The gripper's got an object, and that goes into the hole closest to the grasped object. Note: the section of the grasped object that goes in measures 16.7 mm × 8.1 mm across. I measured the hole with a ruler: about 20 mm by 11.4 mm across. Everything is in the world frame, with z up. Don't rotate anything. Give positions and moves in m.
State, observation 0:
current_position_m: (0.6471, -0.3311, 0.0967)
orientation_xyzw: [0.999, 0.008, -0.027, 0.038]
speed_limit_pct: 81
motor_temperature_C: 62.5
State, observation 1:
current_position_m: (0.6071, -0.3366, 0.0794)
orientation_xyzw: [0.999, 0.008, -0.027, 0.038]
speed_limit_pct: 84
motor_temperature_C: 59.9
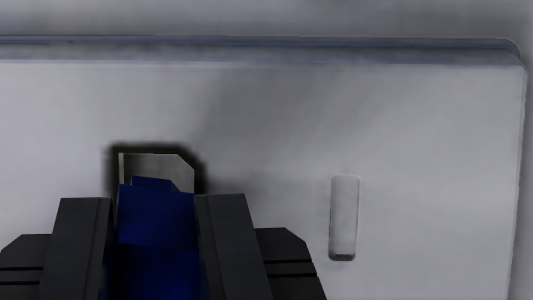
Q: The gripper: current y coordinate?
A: -0.3366

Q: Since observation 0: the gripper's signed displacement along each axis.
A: (-0.0400, -0.0055, -0.0173)

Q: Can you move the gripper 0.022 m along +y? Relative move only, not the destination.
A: (0.0000, 0.0220, 0.0000)
